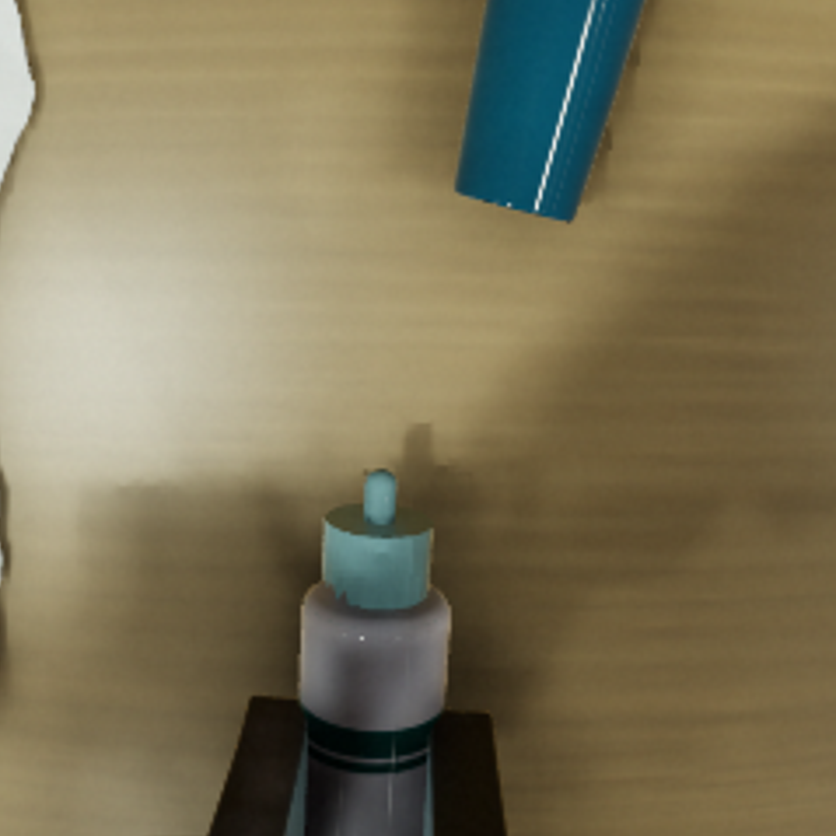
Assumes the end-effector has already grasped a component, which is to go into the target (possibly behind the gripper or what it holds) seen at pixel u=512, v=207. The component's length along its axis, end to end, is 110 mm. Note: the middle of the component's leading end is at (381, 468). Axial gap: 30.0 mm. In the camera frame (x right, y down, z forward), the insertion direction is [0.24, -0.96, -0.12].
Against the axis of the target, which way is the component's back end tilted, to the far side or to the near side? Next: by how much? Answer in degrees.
0 deg
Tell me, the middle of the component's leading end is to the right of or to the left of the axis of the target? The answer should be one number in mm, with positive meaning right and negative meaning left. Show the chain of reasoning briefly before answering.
Leading end at (381, 468), target at (512, 207)
Gap along the axis ≈ 30.0 mm
Pushed straight in, it lands at (451, 192)
Its miss has a component of 63.2 px left
Scale that way ≈ 9.7 px/mm
Offset = 63.2 / 9.7 = 6.5 mm
So: -6.5
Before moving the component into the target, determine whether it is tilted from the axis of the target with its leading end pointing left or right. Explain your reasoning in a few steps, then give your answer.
Leading end at (381, 468)
30 mm back along its center line: (369, 715)
If it were straight, that would be at (321, 706)
The difference has a component of 48.8 px right
At about 8.72 px/mm, that's 48.8 / 8.72 = 5.6 mm
Its back end leans asin(5.6 / 30) = 11° that way, so its leading end points left
So: Left
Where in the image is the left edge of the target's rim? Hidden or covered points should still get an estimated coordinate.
(458, 193)
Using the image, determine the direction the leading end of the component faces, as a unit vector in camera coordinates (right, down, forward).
[0.06, -0.99, -0.10]
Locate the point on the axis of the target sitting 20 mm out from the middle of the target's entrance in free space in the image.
(465, 390)
